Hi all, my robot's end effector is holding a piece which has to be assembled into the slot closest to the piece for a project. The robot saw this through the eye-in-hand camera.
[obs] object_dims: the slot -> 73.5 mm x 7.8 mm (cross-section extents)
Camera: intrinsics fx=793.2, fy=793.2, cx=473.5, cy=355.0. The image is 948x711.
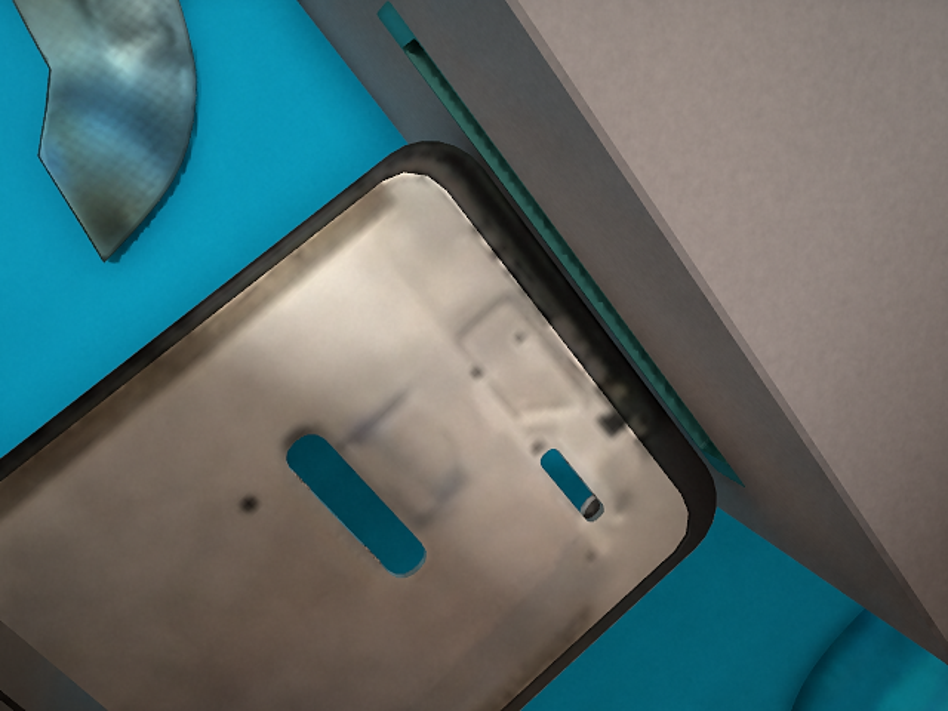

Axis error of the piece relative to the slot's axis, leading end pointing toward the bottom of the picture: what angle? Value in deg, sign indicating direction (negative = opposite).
0
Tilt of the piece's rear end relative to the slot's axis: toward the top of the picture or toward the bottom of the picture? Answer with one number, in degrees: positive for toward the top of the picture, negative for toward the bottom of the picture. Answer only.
0
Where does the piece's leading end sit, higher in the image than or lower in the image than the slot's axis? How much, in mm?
6.6 mm lower
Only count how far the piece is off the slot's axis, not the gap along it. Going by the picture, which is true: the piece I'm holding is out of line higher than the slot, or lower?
lower
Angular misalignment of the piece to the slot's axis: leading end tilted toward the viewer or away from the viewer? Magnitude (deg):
4 degrees away
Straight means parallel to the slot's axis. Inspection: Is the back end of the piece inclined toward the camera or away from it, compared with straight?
The back end is inclined 4° toward the camera.
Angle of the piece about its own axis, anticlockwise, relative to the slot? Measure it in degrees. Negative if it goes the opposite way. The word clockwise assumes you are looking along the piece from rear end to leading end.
5
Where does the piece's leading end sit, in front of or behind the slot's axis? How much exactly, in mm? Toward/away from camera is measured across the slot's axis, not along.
6.9 mm behind
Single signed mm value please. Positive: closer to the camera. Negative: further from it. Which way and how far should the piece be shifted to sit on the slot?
6.9
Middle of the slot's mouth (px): [578, 274]
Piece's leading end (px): [593, 324]
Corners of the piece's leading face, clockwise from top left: [450, 145], [463, 137], [725, 489], [700, 477]
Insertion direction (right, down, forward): [0.75, -0.66, 0.07]
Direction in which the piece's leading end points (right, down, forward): [0.75, -0.65, 0.14]
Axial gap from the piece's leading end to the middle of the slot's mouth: 1.6 mm
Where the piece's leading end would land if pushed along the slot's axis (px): [601, 317]
